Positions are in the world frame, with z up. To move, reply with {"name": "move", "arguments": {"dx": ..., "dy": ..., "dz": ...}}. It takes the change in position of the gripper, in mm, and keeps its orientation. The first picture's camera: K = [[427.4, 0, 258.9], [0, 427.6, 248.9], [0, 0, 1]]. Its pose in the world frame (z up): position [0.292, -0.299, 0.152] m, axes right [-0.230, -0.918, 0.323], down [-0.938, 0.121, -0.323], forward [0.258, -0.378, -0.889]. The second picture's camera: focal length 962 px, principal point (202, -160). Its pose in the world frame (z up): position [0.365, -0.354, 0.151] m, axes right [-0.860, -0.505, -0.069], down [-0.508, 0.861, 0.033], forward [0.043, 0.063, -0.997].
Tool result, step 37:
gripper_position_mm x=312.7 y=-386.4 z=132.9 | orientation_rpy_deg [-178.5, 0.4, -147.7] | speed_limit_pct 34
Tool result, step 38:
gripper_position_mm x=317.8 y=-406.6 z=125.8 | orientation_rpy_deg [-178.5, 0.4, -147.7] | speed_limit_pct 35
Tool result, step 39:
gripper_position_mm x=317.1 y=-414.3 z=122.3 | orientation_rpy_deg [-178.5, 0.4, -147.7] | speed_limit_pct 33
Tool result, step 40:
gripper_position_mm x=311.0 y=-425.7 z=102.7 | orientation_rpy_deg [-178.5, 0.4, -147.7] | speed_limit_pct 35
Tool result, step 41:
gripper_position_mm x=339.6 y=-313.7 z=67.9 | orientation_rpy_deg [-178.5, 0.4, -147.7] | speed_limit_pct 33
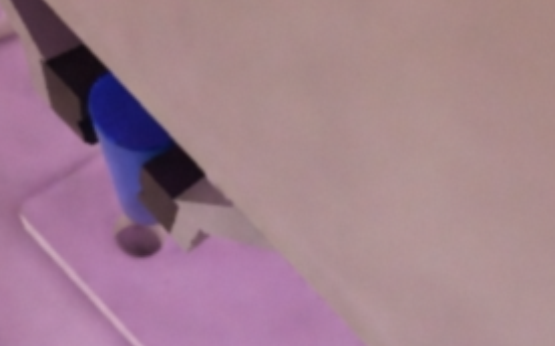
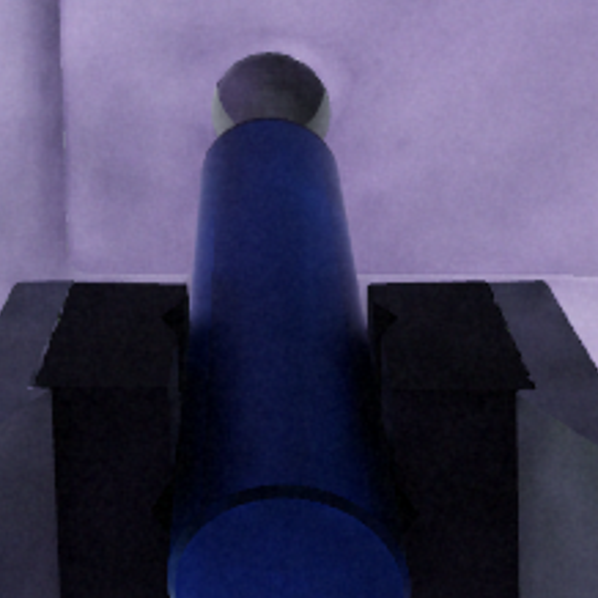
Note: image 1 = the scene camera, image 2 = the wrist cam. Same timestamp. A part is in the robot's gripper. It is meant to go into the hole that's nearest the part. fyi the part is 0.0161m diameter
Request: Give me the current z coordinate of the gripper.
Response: 67.9 mm
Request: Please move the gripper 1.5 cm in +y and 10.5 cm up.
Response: {"name": "move", "arguments": {"dx": 0.0, "dy": 15.0, "dz": 105.0}}
